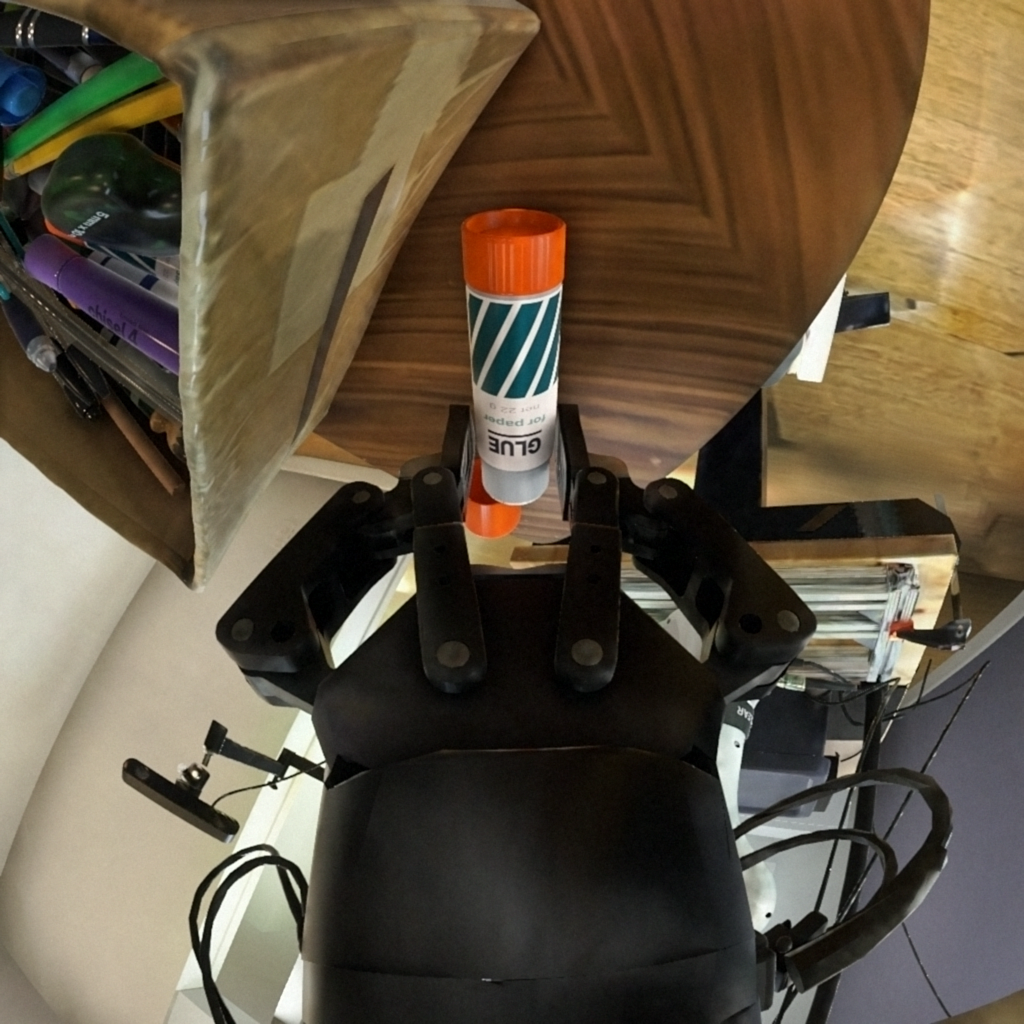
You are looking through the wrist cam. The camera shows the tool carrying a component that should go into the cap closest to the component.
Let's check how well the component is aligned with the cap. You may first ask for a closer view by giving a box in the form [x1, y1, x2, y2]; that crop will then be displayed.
[270, 250, 650, 630]
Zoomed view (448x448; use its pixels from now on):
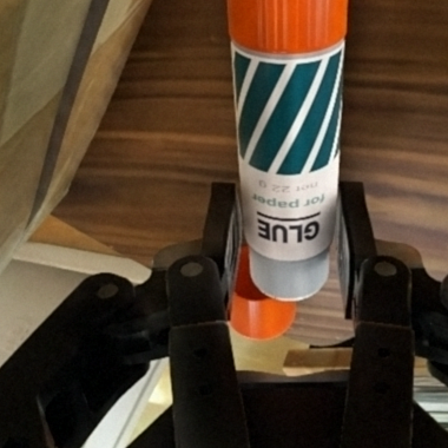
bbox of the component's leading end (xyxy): [254, 252, 325, 303]
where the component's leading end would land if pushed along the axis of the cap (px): (289, 309)
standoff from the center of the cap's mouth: 17.2 mm
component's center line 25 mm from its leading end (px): (288, 215)

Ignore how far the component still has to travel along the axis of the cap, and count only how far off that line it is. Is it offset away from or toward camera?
Toward

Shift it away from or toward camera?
Away

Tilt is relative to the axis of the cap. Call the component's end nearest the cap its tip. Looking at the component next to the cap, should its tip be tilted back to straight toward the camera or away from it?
Its tip should be tilted back away from the camera.

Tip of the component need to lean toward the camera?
No
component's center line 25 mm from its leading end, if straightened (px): (290, 221)
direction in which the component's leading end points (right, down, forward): [0.01, 0.67, 0.75]
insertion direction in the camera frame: [0.00, 0.59, 0.81]

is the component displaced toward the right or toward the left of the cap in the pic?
toward the right
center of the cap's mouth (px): (258, 270)
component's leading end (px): (289, 276)
